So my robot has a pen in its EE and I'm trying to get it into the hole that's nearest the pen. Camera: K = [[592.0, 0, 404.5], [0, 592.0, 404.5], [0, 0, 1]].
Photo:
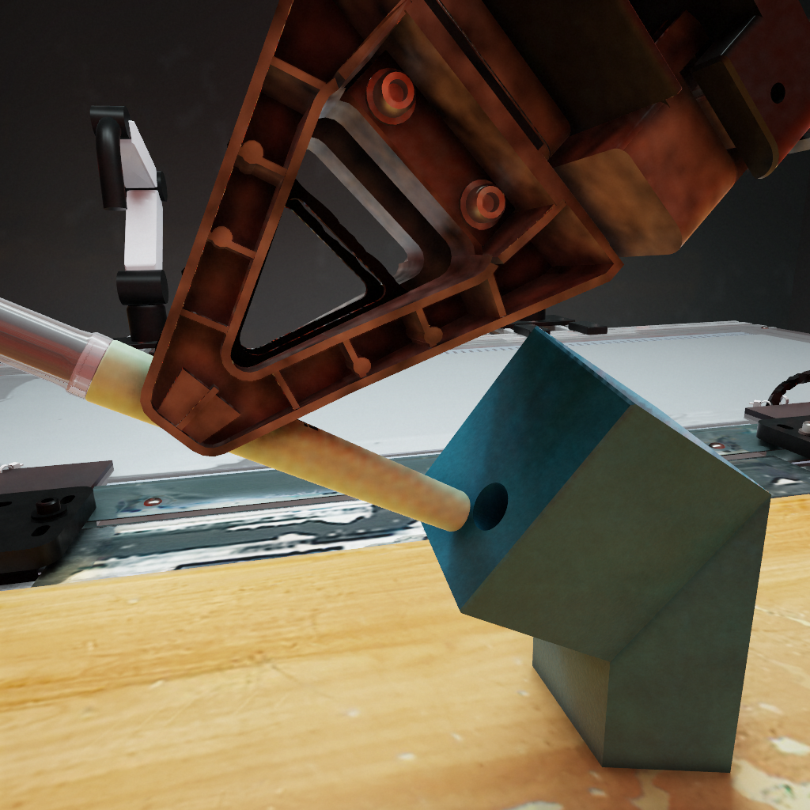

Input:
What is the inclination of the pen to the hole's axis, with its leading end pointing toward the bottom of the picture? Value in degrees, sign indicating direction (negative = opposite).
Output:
-1

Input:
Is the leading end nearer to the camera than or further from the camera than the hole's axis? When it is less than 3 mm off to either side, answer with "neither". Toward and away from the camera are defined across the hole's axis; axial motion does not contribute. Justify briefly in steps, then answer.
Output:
Leading end at [459, 512], hole at [490, 506]
Gap along the axis ≈ 2.1 mm
Pushed straight in, it lands at [466, 515]
Its miss has a component of 18.0 px further from the camera
Scale that way ≈ 2.8 px/mm
Offset = 18.0 / 2.8 = 6.4 mm
So: further

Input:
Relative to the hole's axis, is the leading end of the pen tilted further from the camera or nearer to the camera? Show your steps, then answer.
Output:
Leading end at [459, 512]
50 mm back along its center line: [252, 430]
If it were straight, that would be at [259, 426]
The difference has a component of 5.8 px further from the camera
At about 1.43 px/mm, that's 5.8 / 1.43 = 4.1 mm
Its tail end leans asin(4.1 / 50) = 5° that way, so its leading end points nearer to the camera
So: nearer

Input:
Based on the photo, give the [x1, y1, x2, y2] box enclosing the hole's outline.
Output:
[472, 482, 507, 530]

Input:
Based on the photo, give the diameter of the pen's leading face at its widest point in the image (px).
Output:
42 px

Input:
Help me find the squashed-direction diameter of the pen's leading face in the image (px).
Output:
22 px

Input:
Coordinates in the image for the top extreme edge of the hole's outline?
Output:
[499, 483]

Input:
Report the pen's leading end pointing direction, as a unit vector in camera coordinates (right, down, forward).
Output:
[0.84, 0.39, 0.39]

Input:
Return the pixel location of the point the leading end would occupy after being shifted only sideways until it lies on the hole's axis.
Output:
[482, 503]

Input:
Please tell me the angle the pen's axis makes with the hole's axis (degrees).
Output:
5°
